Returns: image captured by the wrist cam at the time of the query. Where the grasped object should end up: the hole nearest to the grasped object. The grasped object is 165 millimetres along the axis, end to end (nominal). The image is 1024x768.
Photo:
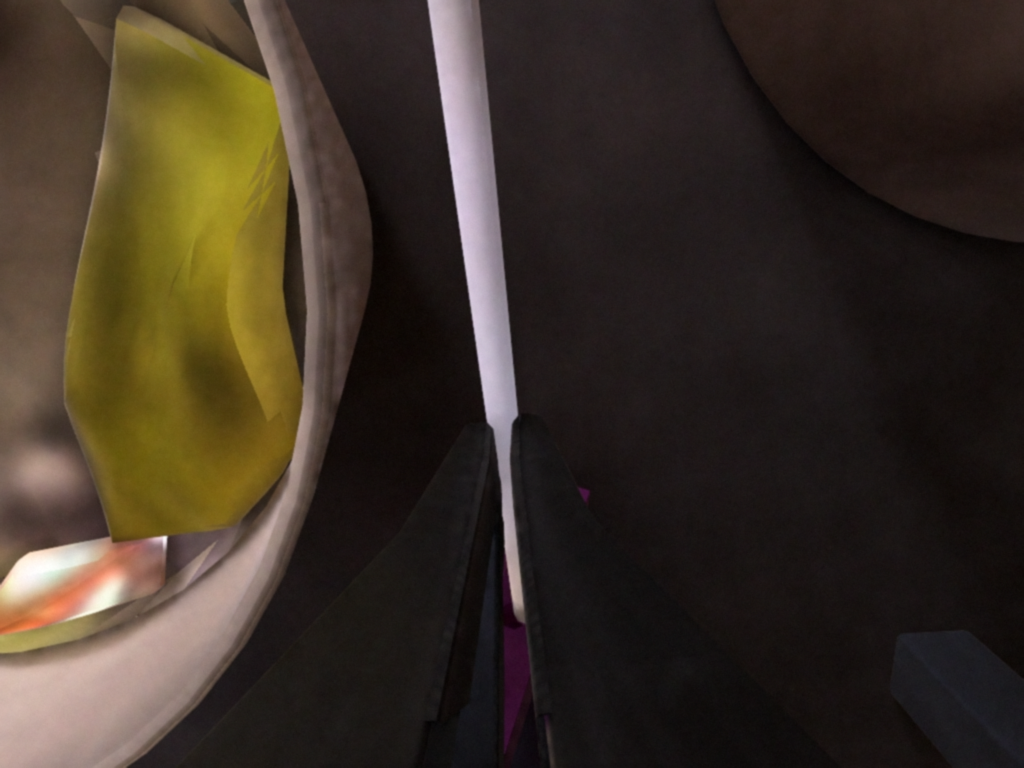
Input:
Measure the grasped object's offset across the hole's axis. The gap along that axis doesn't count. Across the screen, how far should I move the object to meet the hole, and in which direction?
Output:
3.2 mm to the left
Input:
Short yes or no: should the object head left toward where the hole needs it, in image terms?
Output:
Yes
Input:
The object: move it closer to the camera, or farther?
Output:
Farther
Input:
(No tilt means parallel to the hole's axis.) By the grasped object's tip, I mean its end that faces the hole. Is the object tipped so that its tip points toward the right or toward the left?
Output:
Its tip points toward the right.
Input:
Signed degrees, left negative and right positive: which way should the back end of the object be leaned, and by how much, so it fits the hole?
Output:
+3.1°
